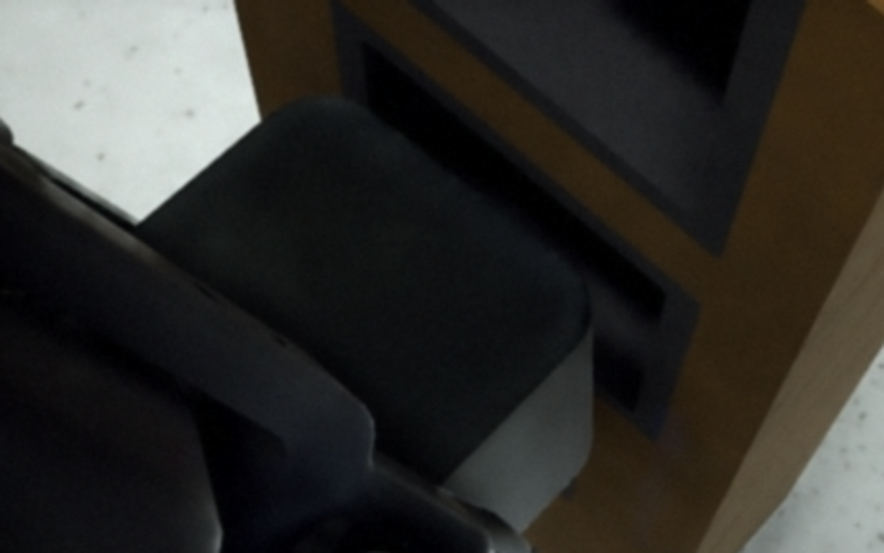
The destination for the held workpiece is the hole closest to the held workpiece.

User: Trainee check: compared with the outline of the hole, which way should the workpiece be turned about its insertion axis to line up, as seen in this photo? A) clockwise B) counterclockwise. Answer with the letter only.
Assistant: A

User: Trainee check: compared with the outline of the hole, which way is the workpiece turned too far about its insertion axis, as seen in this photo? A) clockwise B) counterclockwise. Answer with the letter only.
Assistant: B
